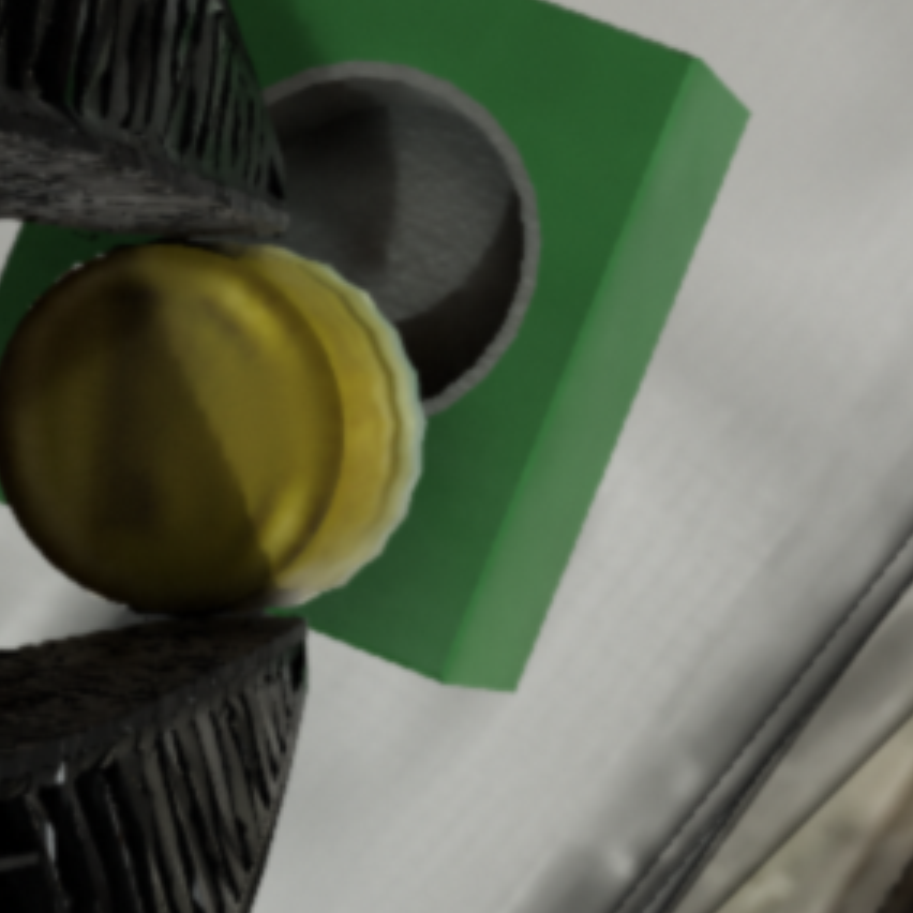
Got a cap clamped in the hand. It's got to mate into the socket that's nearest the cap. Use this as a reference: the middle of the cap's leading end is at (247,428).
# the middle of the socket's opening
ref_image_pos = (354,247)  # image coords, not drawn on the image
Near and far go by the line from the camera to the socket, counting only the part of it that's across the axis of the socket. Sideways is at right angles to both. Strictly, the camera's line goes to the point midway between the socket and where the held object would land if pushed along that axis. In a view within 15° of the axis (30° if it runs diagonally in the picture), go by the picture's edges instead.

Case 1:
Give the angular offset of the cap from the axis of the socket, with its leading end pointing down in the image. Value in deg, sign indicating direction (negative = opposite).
-8

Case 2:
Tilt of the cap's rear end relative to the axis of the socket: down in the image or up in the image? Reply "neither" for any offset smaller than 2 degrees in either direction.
Down
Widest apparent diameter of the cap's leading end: 370 px
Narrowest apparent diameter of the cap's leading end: 352 px
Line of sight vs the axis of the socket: 25 degrees
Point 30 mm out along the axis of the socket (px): (189,158)
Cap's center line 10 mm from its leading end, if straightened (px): (187,408)
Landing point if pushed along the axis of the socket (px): (324,453)
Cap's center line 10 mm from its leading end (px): (188,429)

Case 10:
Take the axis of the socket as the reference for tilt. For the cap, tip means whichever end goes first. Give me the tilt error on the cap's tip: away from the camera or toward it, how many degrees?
Away from the camera, 4°
